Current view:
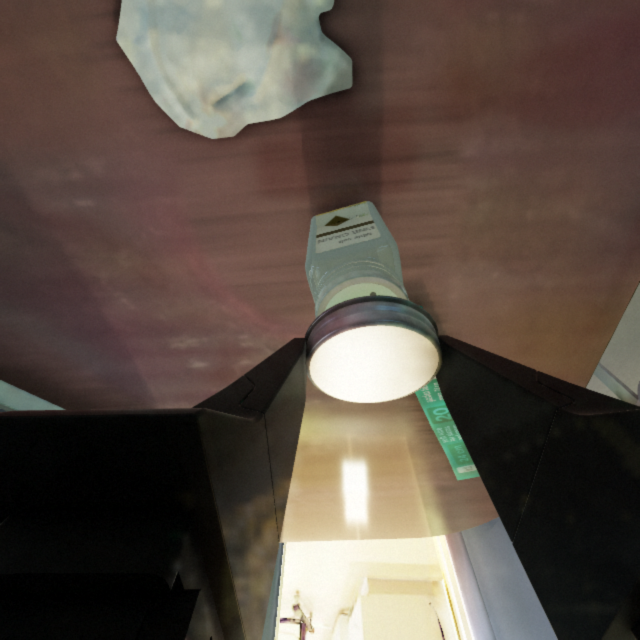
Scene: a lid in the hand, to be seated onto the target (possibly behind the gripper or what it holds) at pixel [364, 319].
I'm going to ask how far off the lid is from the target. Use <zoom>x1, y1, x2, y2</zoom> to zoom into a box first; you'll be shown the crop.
<zoom>200, 220, 420, 440</zoom>
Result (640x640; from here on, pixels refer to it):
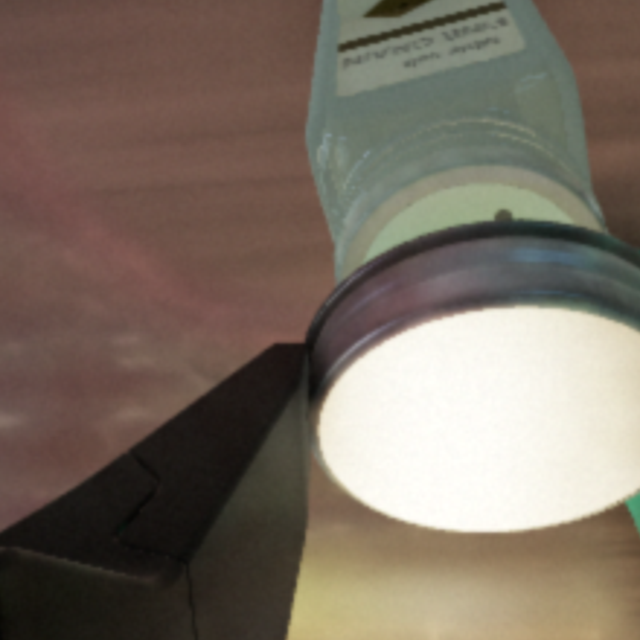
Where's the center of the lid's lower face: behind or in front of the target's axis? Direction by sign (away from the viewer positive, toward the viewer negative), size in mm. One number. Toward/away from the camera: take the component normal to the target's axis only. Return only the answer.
-4.2
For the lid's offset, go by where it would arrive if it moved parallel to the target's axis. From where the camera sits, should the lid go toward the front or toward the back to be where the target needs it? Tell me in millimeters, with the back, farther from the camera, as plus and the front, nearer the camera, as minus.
+4.2 mm
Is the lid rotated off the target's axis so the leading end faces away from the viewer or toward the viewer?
Toward
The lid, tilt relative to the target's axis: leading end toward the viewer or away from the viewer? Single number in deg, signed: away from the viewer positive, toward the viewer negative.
-12
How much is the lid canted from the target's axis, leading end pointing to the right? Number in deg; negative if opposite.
3
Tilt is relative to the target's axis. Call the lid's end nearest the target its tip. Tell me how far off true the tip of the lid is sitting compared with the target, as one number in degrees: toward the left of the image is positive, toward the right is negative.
-3°
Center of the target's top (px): [477, 290]
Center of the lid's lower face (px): [493, 361]
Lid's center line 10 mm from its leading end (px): [502, 430]
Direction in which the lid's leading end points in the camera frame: [0.02, -0.71, 0.70]
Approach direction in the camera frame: [0.01, -0.54, 0.84]
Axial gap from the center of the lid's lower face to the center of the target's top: 21.7 mm
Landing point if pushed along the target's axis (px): [473, 264]
